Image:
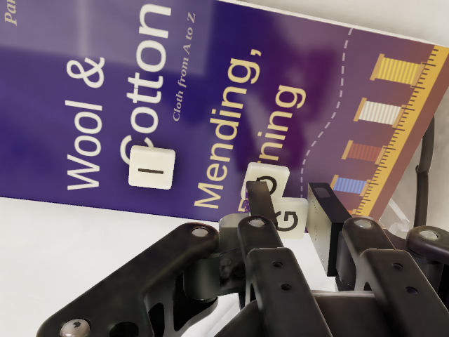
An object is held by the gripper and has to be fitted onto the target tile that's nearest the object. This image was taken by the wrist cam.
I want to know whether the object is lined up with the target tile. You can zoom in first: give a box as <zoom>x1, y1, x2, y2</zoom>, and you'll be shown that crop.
<zoom>220, 140, 330, 250</zoom>
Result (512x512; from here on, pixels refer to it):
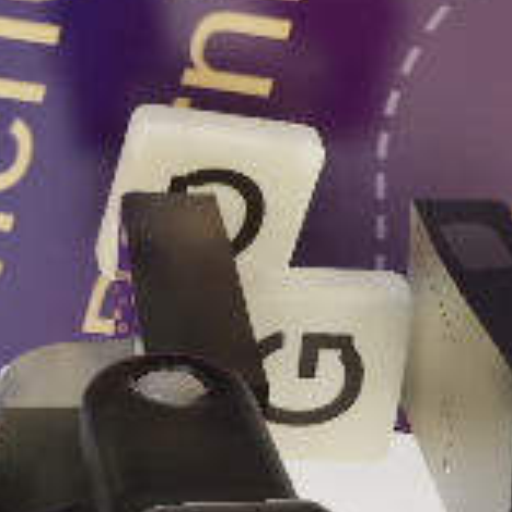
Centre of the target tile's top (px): [211, 216]
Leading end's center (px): [294, 354]
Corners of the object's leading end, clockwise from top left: [202, 261], [409, 270], [382, 443], [183, 434]
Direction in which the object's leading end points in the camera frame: [0.00, -0.42, 0.91]
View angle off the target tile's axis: 36°
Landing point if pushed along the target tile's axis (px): [265, 260]
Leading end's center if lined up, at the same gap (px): [237, 309]
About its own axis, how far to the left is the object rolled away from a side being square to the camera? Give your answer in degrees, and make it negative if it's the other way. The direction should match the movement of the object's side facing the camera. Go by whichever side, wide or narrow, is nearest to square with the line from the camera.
-19
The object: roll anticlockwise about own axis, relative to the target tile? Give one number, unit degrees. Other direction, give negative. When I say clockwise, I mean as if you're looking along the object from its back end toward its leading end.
8
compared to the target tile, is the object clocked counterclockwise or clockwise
counterclockwise
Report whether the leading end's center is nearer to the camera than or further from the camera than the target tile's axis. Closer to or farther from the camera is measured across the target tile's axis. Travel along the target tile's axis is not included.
Further
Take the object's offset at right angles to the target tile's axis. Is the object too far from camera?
Yes
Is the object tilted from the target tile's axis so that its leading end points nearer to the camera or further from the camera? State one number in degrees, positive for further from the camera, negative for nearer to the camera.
8
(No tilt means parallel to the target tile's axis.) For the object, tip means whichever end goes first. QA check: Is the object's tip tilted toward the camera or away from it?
The tip is tilted 8° away from the camera.
